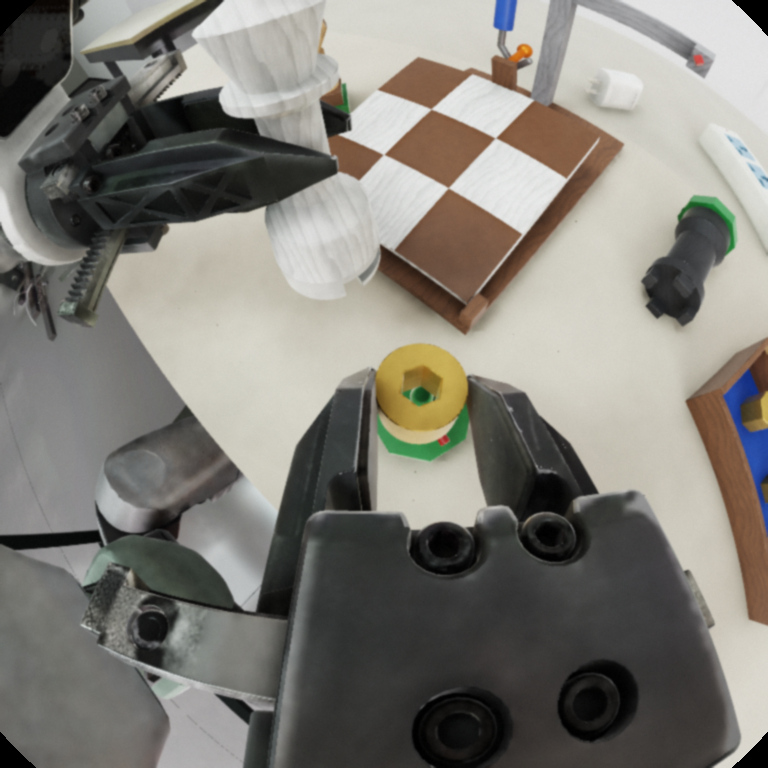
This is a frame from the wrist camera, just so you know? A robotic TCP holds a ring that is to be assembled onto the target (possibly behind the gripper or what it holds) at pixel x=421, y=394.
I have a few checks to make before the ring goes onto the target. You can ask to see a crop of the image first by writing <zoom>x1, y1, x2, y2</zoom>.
<zoom>340, 330, 470, 460</zoom>
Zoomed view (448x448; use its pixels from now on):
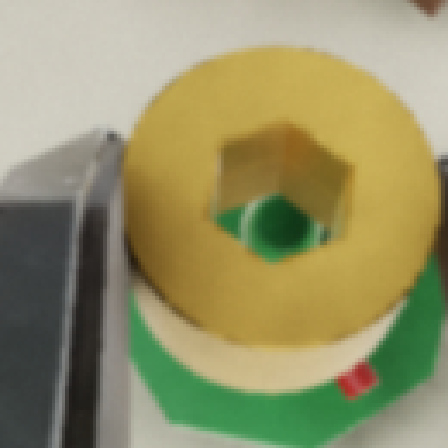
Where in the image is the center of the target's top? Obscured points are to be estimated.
[281, 222]
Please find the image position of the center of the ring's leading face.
[268, 255]
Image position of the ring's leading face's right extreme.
[407, 254]
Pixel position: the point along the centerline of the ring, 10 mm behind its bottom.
[275, 219]
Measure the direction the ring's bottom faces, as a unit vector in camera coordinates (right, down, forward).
[0.03, 0.36, 0.93]
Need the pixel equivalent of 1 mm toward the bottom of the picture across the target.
9.1
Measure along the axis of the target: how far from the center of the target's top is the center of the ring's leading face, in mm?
Can't tell exactly when looking along the axis: probably 12 to 26 mm. A side view would settle it.
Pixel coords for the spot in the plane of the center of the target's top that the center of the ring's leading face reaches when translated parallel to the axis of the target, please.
[268, 288]
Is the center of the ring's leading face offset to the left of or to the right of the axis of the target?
left
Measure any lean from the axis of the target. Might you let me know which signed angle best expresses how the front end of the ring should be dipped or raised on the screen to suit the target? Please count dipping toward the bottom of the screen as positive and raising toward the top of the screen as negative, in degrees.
-7°
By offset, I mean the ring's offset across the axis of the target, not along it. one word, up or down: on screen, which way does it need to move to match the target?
up
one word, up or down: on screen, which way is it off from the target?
down
